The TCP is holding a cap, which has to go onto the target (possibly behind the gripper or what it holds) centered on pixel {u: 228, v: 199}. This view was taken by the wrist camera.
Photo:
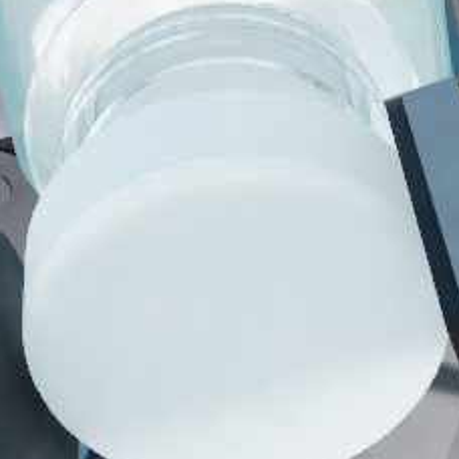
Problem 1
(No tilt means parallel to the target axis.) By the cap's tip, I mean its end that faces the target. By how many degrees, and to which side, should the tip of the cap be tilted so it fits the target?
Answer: 2° to the right
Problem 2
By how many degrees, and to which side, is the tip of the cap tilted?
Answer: 2° to the left
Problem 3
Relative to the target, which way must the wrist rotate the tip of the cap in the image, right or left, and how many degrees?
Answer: Right, 2 degrees
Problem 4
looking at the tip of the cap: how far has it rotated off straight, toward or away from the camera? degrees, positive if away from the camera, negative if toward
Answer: -6°
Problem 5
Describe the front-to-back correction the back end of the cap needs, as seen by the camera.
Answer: Leaning toward the camera
